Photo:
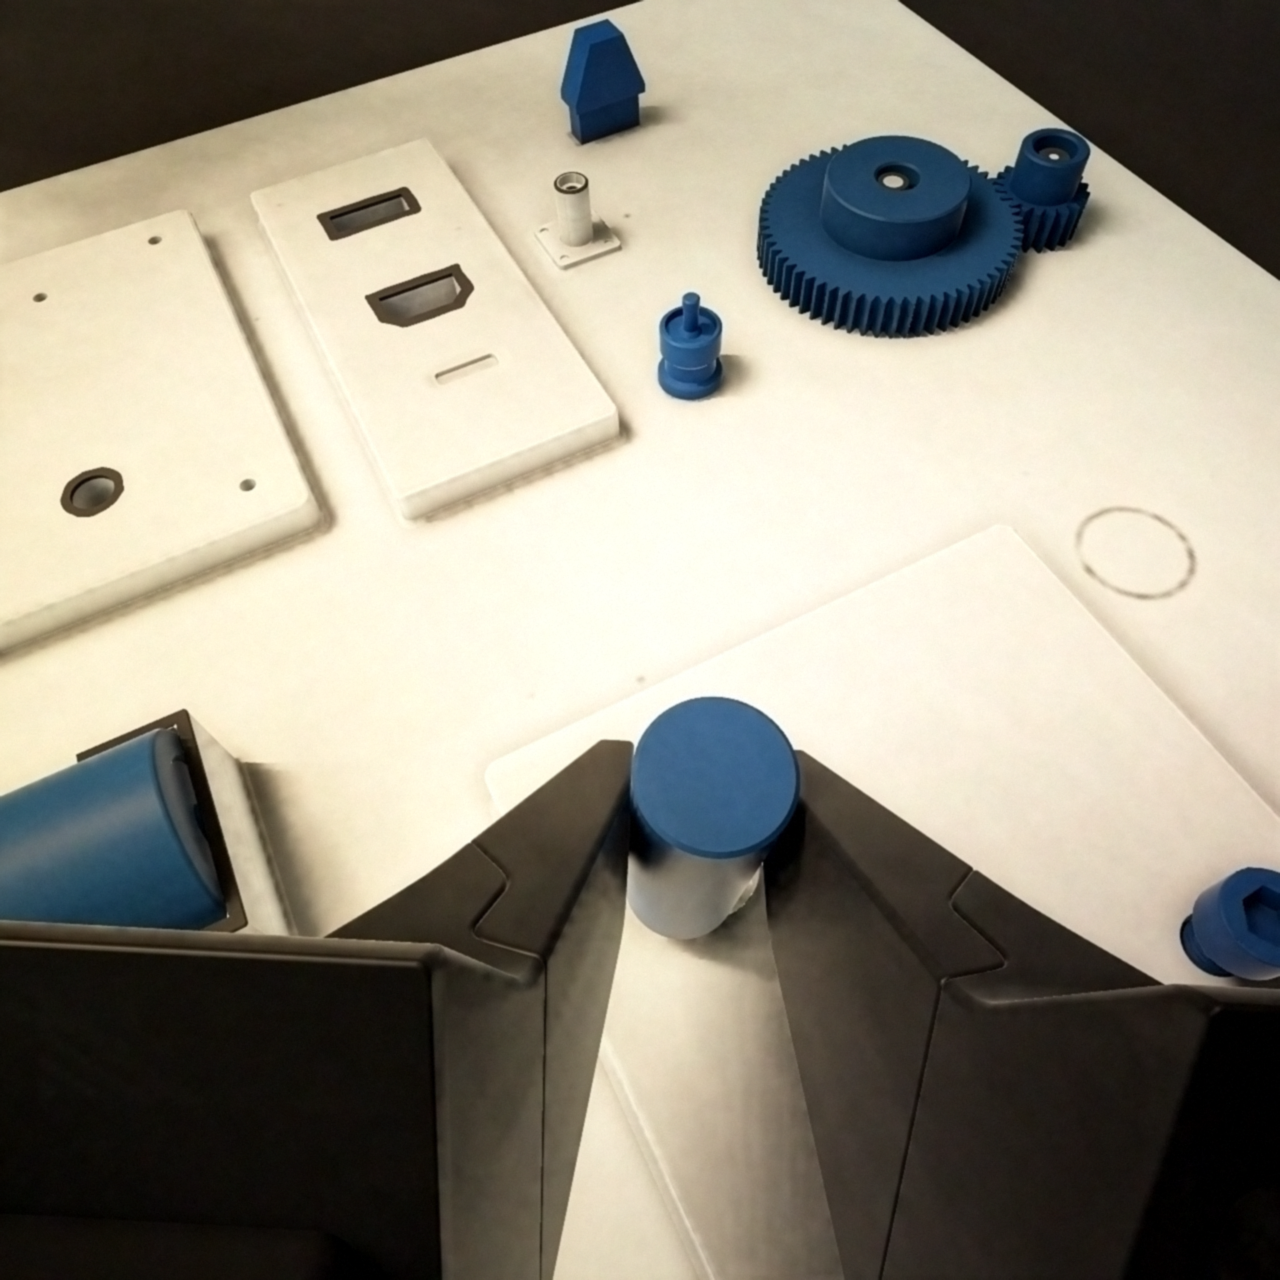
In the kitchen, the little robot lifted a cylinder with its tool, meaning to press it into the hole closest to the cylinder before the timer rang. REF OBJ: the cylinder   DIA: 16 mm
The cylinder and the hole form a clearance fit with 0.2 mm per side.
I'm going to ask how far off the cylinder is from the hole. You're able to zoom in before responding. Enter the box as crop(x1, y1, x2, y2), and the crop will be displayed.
crop(450, 620, 920, 1090)
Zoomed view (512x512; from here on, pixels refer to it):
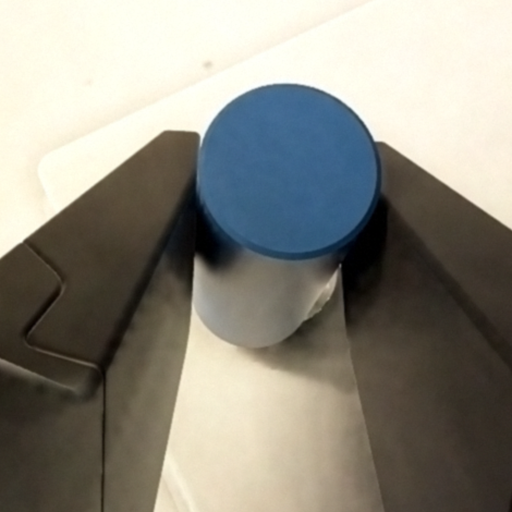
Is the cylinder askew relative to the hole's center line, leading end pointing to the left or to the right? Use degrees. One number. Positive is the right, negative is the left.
-4
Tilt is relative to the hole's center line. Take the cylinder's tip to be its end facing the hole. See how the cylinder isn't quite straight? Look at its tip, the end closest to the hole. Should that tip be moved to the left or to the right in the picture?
Right
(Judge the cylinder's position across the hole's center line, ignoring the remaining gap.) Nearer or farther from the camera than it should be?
nearer
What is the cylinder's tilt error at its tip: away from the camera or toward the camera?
The tip is off by 5° away from the camera.
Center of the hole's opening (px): (276, 265)
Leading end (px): (251, 284)
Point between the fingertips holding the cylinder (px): (255, 181)
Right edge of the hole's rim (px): (337, 268)
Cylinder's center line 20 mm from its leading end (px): (263, 247)
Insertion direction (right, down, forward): [0.04, 0.52, 0.86]
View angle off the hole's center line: 18 deg
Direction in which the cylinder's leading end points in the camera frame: [-0.03, 0.44, 0.90]
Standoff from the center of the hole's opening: 7.5 mm
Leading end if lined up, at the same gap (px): (277, 247)
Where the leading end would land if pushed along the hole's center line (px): (251, 300)
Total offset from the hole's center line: 6.1 mm
